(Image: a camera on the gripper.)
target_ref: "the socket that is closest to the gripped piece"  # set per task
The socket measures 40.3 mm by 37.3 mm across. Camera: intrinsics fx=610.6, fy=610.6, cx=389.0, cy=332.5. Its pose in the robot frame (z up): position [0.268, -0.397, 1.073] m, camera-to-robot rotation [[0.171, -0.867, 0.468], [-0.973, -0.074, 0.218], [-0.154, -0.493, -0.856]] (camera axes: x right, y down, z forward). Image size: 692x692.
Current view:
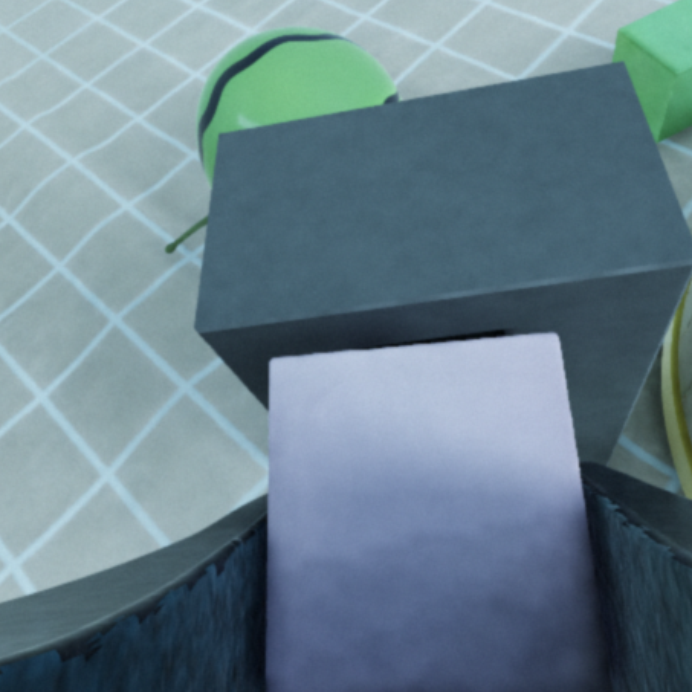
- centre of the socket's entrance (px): (423, 391)
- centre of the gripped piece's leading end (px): (421, 379)
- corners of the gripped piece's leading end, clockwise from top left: (267, 350), (558, 324), (530, 399), (333, 414)
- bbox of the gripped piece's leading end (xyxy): [267, 324, 558, 414]
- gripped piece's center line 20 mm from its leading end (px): (431, 517)
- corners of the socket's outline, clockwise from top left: (299, 356), (521, 326), (519, 418), (352, 437)
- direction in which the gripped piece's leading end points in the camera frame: [-0.05, -0.94, 0.34]
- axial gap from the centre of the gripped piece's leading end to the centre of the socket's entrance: 0.95 cm
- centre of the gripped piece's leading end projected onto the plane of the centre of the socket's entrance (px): (417, 325)
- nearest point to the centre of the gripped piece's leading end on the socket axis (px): (427, 437)
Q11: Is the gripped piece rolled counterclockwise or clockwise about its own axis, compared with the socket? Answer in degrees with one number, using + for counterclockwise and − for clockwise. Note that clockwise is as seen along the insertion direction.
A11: -2
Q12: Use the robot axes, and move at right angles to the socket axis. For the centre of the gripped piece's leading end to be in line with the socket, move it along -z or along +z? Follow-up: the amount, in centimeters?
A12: 2.49 cm -z
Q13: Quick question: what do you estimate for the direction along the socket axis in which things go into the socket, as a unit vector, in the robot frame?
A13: [0.97, 0.23, 0.00]
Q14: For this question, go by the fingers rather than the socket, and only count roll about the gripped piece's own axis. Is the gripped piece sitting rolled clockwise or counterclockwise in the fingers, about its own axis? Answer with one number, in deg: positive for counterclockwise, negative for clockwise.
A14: 1
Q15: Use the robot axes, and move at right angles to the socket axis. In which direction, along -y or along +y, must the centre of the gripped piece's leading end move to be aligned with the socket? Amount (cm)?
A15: 0.17 cm +y
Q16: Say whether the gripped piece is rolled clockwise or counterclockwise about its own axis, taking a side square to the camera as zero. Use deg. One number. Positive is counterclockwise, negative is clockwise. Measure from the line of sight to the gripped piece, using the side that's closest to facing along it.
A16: 3
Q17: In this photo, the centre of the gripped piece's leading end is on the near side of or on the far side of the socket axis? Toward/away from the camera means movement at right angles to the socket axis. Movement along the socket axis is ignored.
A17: near side
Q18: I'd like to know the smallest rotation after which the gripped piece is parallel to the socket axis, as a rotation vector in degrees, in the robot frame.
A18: [-2, 10, 2]
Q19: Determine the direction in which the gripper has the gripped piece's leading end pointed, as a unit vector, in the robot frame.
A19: [0.97, 0.19, 0.18]
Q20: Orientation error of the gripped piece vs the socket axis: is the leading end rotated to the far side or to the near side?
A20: near side
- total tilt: 10 deg
